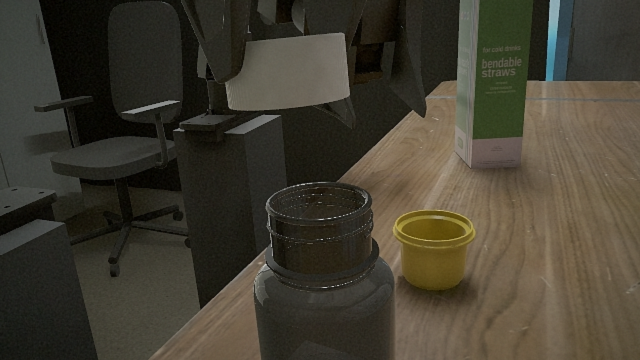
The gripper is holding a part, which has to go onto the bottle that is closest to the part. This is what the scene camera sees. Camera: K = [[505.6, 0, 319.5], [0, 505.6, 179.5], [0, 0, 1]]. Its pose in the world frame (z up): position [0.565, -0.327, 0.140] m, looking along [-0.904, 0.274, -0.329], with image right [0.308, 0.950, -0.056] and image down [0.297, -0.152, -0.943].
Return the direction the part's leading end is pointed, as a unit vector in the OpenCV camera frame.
[0.10, 0.96, 0.27]
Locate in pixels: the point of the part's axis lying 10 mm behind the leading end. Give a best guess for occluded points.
(285, 67)
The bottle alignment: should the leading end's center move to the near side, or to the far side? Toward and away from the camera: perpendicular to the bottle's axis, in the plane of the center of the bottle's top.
Near side
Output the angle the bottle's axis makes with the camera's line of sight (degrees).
69
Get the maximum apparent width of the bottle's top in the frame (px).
107
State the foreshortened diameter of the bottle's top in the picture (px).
39
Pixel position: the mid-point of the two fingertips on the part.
(288, 70)
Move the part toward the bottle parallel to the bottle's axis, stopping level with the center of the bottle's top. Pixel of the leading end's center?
(296, 189)
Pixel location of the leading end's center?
(289, 100)
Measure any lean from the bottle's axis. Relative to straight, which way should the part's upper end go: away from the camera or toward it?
Its upper end should go toward the camera.
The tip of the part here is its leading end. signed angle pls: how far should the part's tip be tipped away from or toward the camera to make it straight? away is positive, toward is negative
+4°
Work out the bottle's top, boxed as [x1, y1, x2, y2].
[265, 180, 372, 220]
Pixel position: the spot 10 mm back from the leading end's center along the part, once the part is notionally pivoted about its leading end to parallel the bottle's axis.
(287, 67)
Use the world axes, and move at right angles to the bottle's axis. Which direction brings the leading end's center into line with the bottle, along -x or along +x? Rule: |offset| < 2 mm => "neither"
+x
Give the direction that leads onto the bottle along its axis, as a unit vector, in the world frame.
[0.00, 0.00, -1.00]
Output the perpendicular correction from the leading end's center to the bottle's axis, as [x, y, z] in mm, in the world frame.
[10.9, 4.2, 0.0]
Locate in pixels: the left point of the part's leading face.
(229, 106)
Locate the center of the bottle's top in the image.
(318, 198)
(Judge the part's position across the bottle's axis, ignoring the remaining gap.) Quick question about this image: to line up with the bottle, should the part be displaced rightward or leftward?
It should be displaced rightward.
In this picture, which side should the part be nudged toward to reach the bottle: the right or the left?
It should be nudged toward the right.
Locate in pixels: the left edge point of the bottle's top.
(264, 202)
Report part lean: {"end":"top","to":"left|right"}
{"end":"top","to":"left"}
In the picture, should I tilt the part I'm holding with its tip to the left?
Yes
